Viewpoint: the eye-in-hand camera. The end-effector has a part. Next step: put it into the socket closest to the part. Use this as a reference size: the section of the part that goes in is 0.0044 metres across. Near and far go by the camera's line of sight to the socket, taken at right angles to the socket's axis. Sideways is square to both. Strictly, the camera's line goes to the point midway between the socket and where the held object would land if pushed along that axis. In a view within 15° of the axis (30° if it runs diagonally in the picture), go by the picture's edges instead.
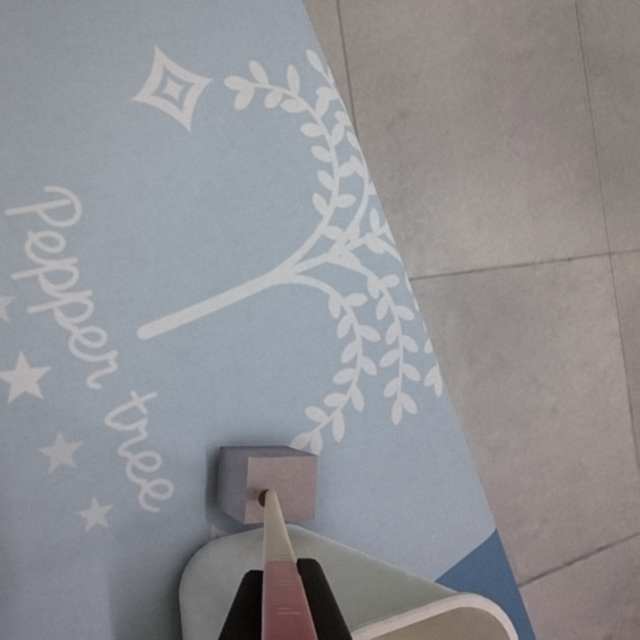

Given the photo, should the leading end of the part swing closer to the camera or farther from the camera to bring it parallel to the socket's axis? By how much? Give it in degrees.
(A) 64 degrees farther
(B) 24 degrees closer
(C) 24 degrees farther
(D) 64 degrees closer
B
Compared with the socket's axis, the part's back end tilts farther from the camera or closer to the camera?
closer
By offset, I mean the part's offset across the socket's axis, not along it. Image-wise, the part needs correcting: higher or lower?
Lower
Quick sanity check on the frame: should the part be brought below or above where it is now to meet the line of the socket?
Below
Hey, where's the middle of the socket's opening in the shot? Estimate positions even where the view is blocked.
(266, 498)
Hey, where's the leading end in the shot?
(270, 495)
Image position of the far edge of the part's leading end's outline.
(275, 497)
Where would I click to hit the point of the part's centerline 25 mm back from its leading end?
(271, 501)
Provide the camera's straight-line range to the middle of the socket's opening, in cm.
26.7 cm
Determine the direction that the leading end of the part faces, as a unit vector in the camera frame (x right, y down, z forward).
[-0.08, 0.17, 0.98]
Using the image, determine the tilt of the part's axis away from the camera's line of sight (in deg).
5
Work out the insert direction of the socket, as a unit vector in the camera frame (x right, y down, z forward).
[-0.47, 0.04, 0.88]
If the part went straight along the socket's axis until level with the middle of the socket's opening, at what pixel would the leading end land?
(266, 493)
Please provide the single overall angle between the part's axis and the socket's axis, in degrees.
24
